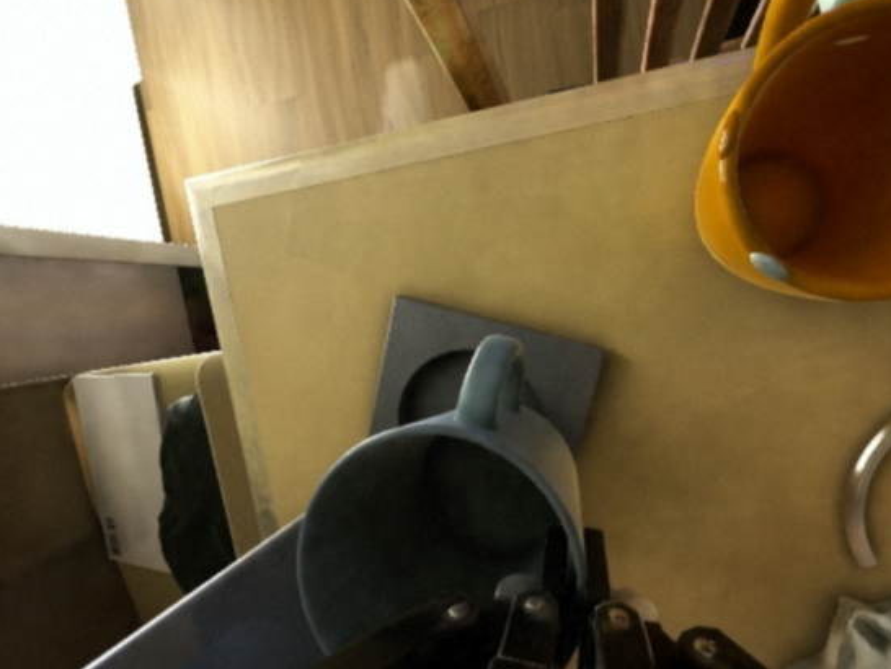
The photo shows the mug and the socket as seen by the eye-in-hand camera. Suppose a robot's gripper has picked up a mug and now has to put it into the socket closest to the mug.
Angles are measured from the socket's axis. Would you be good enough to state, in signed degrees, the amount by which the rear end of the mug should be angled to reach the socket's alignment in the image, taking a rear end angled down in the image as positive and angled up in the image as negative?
+6°

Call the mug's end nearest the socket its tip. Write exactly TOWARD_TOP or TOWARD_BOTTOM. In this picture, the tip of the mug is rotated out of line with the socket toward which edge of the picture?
TOWARD_BOTTOM

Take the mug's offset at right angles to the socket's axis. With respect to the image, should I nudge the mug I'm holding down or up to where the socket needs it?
up

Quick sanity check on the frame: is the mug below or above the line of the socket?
Below

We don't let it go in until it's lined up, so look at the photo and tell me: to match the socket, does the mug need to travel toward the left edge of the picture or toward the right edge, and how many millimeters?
Toward the left edge, 22 mm

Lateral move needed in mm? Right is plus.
-22 mm

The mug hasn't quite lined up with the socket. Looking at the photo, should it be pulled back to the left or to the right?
It should be pulled back to the left.
